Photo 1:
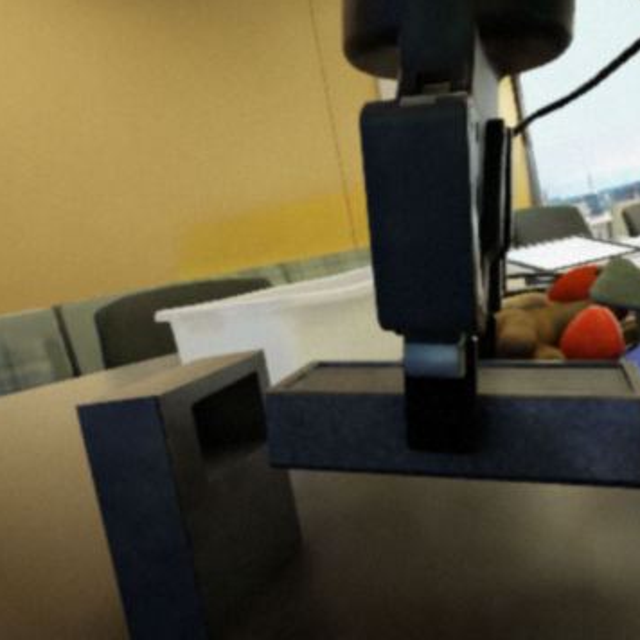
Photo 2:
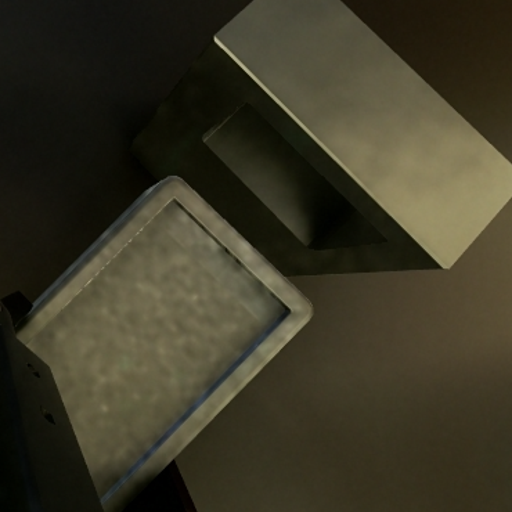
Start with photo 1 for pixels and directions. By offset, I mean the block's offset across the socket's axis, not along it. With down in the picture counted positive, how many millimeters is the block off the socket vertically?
-2 mm
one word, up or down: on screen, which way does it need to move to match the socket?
down
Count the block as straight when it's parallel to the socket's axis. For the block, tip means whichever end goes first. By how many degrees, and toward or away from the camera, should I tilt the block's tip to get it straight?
4.0 degrees, away from the camera.
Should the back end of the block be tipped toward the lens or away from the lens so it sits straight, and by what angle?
Toward the lens, 4.0°
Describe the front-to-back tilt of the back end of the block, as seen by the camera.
Leaning away from the camera
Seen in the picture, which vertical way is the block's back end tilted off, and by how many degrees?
Down, 7.4°
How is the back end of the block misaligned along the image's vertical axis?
Tilted down
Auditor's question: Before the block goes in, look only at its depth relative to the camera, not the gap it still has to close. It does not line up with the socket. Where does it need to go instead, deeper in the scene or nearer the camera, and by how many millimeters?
Deeper in the scene, 1 mm
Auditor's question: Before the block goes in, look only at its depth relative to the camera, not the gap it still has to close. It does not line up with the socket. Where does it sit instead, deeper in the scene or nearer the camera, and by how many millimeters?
Nearer the camera, 1 mm
